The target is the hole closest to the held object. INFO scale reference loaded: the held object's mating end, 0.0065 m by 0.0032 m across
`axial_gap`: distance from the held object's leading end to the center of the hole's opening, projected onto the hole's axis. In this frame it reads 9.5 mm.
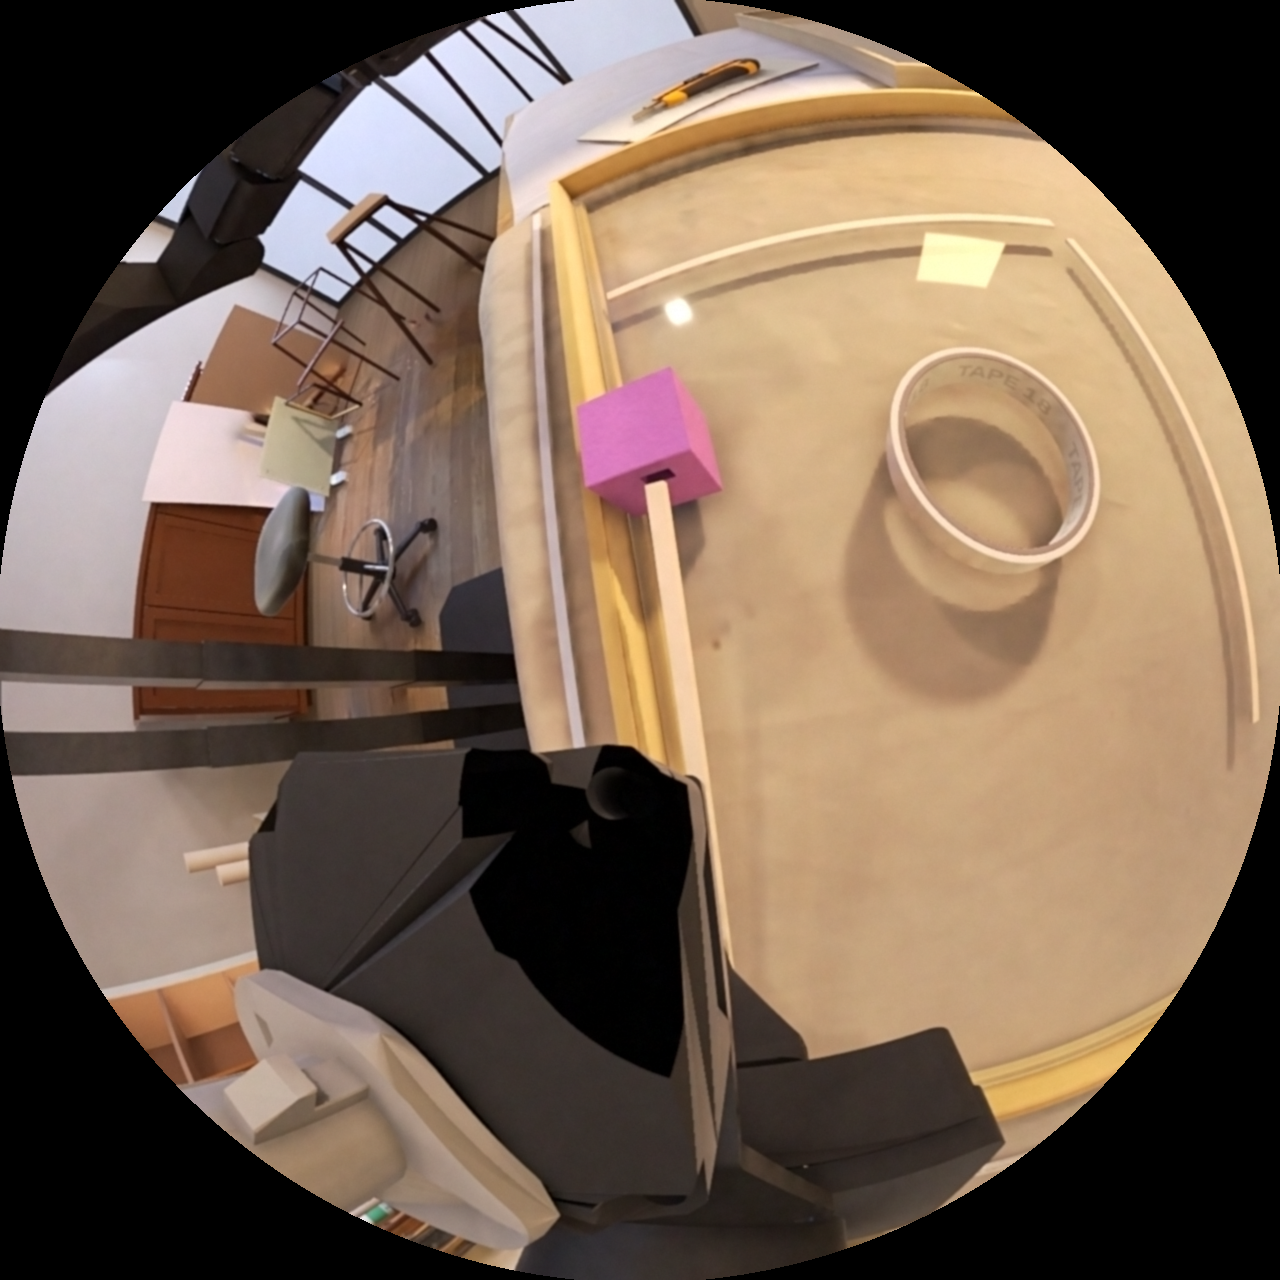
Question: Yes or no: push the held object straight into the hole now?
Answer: No. Swing the held object's rear end 7° nearer to the camera, pivoting on its leading end. Move the held object 14.1 mm further from the camera. Then push it straight in.
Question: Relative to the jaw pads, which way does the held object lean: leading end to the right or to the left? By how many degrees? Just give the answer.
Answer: 1° right
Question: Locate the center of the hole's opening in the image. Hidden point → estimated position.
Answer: (658, 477)
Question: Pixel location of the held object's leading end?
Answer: (655, 484)
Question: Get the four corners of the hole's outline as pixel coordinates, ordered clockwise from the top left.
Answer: (638, 478), (668, 467), (677, 476), (648, 485)
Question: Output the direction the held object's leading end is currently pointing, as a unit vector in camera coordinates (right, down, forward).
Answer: [-0.17, -0.99, 0.01]
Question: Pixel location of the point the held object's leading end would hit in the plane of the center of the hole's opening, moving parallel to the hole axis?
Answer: (650, 456)
